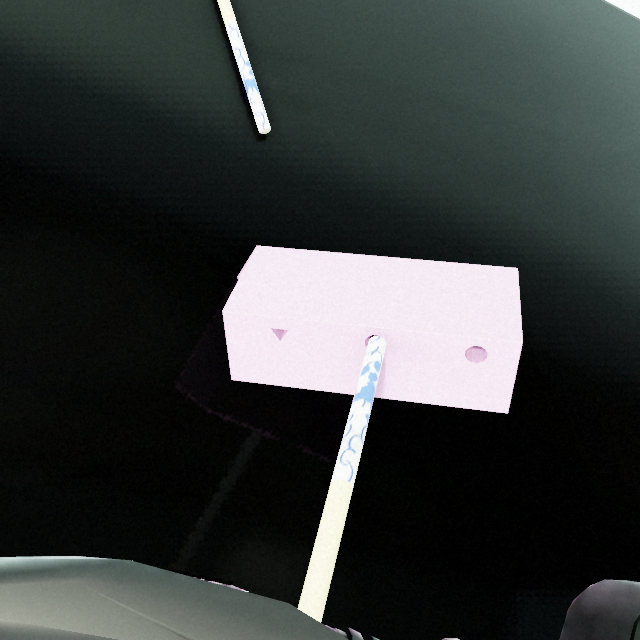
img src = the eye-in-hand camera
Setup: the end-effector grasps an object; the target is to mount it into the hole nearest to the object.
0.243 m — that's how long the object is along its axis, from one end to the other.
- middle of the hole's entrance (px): [375, 343]
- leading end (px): [377, 341]
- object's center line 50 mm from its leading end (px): [355, 430]
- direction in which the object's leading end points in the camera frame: [0.22, -0.59, 0.78]
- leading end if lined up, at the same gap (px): [375, 345]
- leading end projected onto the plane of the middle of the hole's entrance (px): [378, 339]
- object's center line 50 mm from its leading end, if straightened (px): [359, 431]
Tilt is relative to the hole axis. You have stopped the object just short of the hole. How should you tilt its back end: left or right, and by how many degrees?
Right, 2°
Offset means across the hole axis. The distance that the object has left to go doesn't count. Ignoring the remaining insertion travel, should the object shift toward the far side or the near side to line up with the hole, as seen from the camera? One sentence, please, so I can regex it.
It should shift toward the far side.
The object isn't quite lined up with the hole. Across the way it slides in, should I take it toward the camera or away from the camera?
away
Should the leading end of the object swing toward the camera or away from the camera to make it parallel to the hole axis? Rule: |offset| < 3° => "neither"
neither
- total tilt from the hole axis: 2°
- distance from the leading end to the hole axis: 2.3 mm
